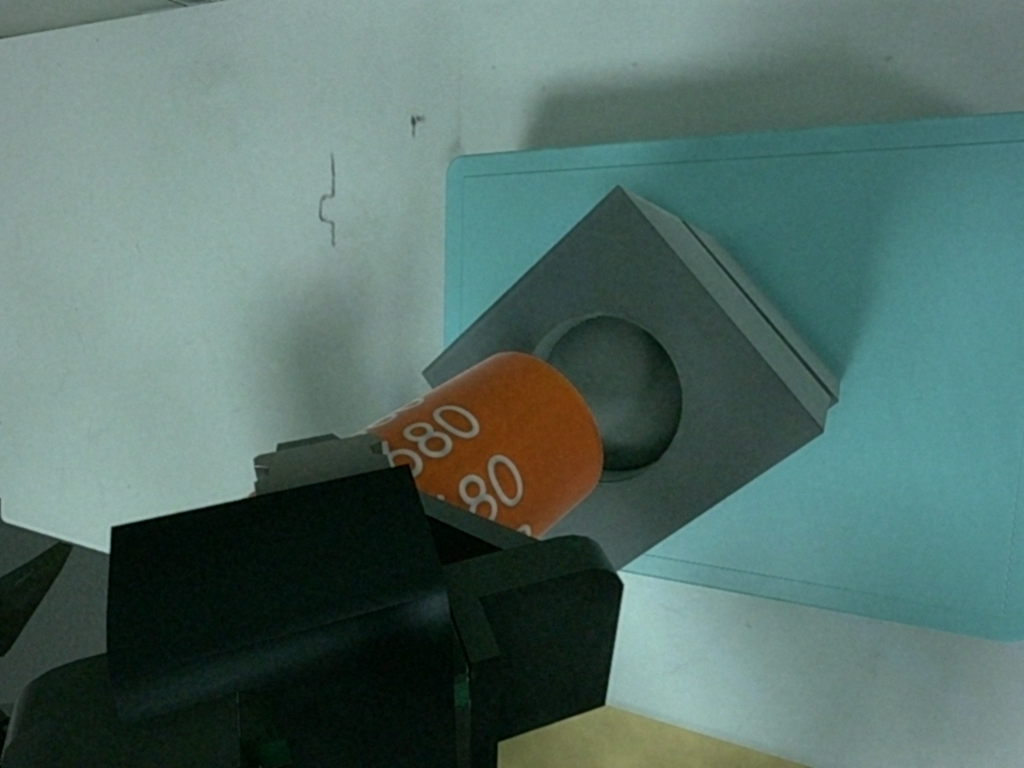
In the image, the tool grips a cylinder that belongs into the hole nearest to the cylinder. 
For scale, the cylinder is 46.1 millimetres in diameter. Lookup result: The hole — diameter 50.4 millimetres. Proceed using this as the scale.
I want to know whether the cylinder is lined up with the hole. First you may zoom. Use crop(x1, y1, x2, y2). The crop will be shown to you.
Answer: crop(400, 230, 780, 610)
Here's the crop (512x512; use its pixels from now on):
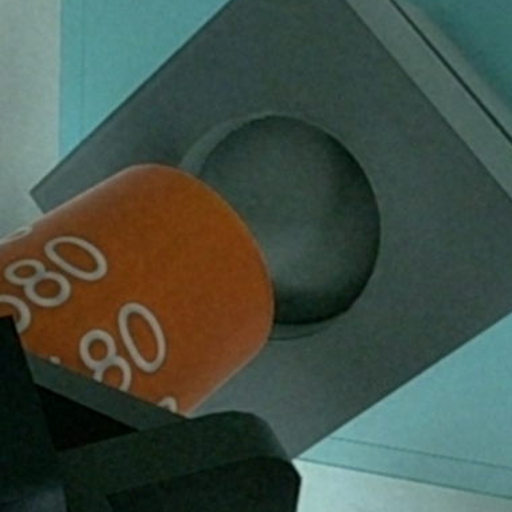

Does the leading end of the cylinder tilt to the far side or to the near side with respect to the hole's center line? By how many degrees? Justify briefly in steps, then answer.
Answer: If it were straight, the cylinder would be seen about 25° from end-on
It's seen about 50° from end-on
Its tail end leans 50 - 25 = 25° to the far side, so its leading end points to the near side
Answer: 25 deg to the near side

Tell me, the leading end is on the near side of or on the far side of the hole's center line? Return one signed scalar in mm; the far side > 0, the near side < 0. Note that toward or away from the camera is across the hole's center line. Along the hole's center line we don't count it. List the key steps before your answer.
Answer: Leading end at [180, 267], hole at [266, 227]
Gap along the axis ≈ 27.6 mm
Pushed straight in, it lands at [228, 250]
Its miss has a component of 43.5 px to the far side
Scale that way ≈ 4.12 px/mm
Offset = 43.5 / 4.12 = 10.6 mm
Answer: 10.6

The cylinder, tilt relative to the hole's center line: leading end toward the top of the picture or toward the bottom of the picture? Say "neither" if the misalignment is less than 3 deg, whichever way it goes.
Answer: Up

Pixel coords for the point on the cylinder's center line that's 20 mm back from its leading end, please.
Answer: [114, 314]

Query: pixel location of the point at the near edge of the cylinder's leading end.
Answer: [262, 250]

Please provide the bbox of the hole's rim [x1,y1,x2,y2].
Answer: [165, 114, 379, 339]

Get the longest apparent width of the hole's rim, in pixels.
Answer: 226

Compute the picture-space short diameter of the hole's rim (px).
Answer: 212

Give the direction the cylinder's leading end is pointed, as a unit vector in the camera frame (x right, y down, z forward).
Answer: [0.65, -0.40, 0.64]

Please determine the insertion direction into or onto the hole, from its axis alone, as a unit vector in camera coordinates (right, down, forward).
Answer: [0.43, -0.09, 0.90]
